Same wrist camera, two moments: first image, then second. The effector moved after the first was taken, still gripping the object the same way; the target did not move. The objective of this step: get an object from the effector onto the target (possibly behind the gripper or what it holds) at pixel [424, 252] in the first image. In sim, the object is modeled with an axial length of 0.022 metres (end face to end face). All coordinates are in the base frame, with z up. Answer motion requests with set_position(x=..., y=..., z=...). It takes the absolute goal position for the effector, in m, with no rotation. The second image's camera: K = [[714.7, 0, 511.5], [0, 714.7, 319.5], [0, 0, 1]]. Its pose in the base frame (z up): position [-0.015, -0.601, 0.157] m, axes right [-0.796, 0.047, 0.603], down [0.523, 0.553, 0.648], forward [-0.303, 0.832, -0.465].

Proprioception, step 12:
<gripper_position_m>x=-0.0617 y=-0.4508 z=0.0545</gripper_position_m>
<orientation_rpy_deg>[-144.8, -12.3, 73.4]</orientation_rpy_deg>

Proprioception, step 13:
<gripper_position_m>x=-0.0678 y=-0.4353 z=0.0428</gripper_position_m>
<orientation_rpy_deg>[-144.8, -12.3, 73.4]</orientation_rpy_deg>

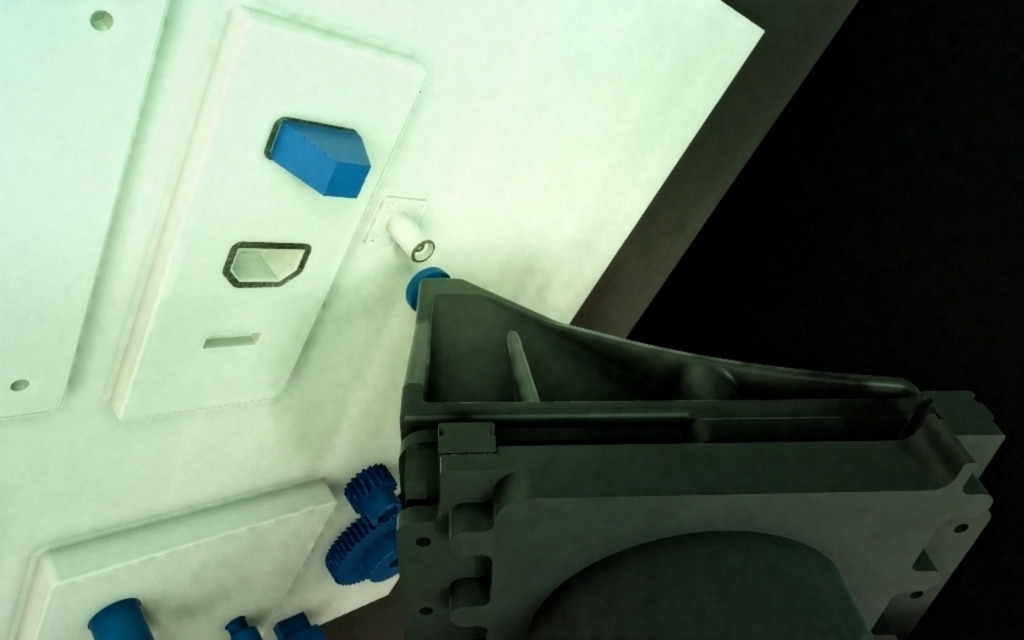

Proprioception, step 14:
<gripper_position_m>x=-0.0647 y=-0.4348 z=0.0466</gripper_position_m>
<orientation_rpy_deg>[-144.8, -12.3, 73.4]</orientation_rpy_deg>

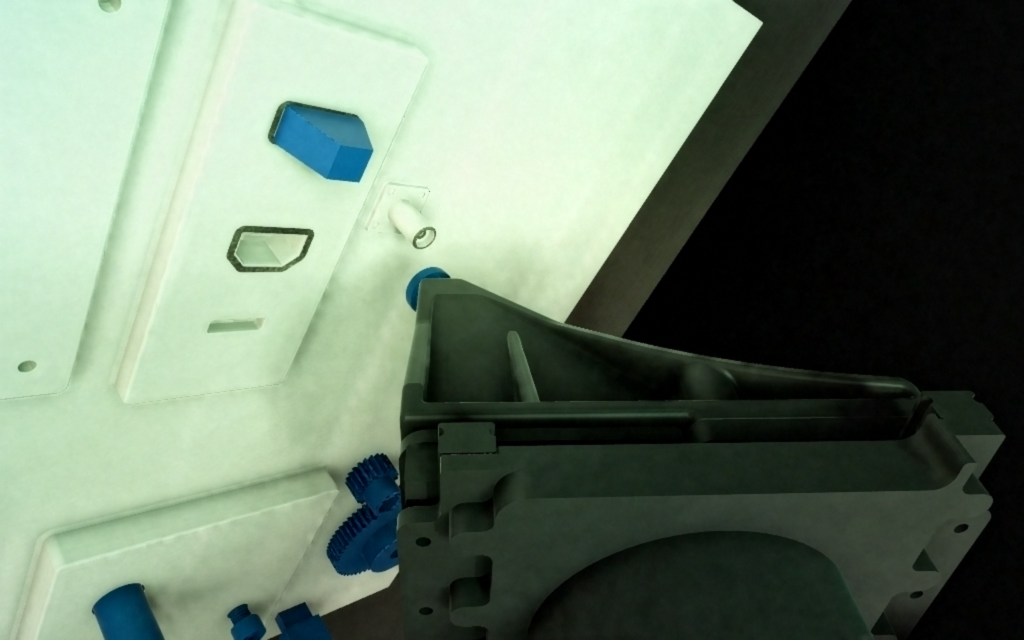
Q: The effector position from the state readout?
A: x=-0.0647 y=-0.4348 z=0.0466

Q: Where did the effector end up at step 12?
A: x=-0.0617 y=-0.4508 z=0.0545
